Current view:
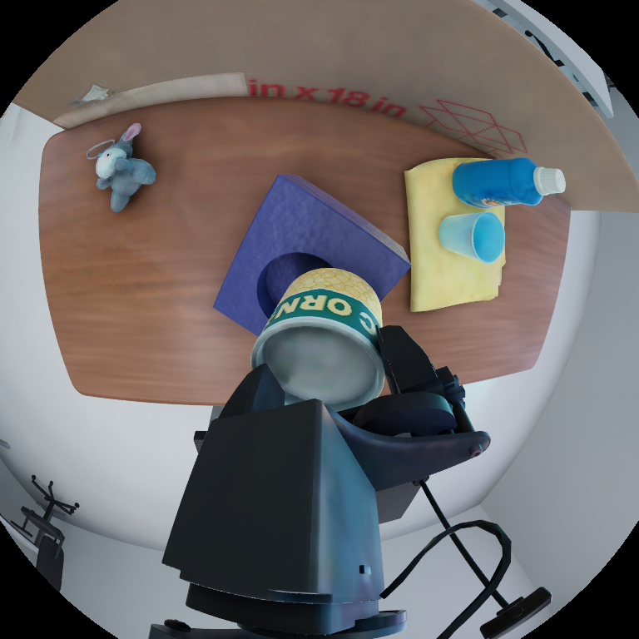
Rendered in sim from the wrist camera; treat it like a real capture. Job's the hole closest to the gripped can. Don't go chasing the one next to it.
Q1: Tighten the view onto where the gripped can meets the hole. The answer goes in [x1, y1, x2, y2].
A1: [160, 160, 440, 440]
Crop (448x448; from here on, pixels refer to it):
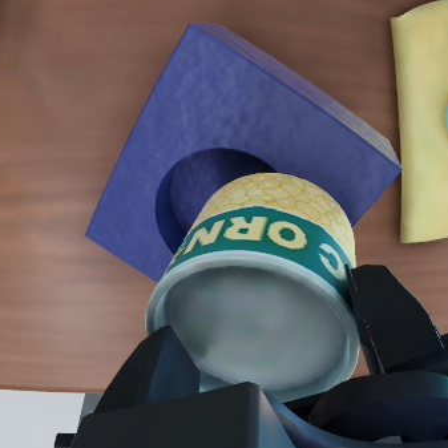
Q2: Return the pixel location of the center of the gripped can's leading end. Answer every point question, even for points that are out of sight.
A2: [274, 246]
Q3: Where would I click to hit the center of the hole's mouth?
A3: [224, 220]
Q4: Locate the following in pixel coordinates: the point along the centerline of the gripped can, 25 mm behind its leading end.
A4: [265, 283]
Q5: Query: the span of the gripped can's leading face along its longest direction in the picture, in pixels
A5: 159
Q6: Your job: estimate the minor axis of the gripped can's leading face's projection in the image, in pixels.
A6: 134
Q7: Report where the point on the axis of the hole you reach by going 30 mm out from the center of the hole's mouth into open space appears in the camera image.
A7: [206, 254]
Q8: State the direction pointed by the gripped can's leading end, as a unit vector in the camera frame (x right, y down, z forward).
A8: [0.16, -0.54, 0.83]
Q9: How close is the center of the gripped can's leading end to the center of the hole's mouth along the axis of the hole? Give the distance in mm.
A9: 16.4 mm
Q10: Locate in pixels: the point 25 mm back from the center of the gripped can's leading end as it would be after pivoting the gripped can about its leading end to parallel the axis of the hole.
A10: [264, 281]
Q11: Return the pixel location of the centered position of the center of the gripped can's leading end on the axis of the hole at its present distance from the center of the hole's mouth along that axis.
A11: [215, 237]
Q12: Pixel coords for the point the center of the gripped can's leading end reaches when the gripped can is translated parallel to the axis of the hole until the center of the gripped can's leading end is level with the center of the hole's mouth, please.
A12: [278, 228]
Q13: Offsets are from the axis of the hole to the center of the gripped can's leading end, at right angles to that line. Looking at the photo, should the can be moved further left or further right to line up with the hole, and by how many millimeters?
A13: Further left, 23.5 mm
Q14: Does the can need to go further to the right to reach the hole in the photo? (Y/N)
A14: N
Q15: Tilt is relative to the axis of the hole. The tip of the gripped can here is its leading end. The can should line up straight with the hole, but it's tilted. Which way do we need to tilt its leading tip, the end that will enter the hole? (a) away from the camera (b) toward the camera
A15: a
